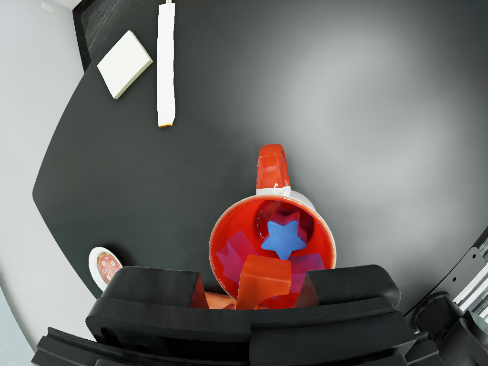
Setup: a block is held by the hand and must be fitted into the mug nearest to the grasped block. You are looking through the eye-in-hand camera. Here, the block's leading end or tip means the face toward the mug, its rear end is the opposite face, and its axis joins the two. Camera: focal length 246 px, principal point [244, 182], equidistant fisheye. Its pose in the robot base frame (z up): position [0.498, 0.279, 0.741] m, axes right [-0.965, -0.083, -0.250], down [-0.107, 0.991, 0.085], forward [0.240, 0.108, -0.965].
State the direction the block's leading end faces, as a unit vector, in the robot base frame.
[0.09, -0.02, -1.00]

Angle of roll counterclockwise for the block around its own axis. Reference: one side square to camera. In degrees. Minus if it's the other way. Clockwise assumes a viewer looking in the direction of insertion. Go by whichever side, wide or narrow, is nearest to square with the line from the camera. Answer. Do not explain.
0

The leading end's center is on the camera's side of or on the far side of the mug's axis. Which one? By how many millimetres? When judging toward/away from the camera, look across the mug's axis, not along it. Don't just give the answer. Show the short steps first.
Leading end at [263, 293], mug at [269, 259]
Gap along the axis ≈ 2.0 mm
Pushed straight in, it lands at [263, 292]
Its miss has a component of 32.8 px away from the camera
Scale that way ≈ 1.24 px/mm
Offset = 32.8 / 1.24 = 26.5 mm
So: far side, 26.5 mm

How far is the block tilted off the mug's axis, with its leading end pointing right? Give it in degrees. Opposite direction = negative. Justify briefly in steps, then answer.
Leading end at [263, 293]
10 mm back along its center line: [261, 301]
If it were straight, that would be at [260, 300]
The difference has a component of 1.3 px right
At about 1.46 px/mm, that's 1.3 / 1.46 = 0.9 mm
Its rear end leans asin(0.9 / 10) = 5° that way, so its leading end points left
So: -5

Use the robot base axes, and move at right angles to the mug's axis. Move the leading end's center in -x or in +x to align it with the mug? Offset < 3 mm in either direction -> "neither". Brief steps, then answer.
Move right ≈ -4.3 mm, along [-0.98, 0.20, 0.00]
Move away from the camera ≈ -26.5 mm, along [0.20, 0.98, 0.00]
x: -4.3 × -0.98 + -26.5 × 0.2 = -1.1 mm
So: neither

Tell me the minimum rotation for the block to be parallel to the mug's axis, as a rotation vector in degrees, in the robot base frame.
[1, 5, 0]

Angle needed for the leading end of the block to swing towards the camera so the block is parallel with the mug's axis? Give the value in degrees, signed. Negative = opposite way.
0

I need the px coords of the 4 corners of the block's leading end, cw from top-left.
[248, 253], [291, 260], [276, 327], [238, 321]

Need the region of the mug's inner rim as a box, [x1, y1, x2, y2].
[212, 199, 331, 310]

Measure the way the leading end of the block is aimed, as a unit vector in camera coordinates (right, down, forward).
[0.17, -0.11, 0.98]

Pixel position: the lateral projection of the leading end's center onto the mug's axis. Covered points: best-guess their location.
[269, 260]
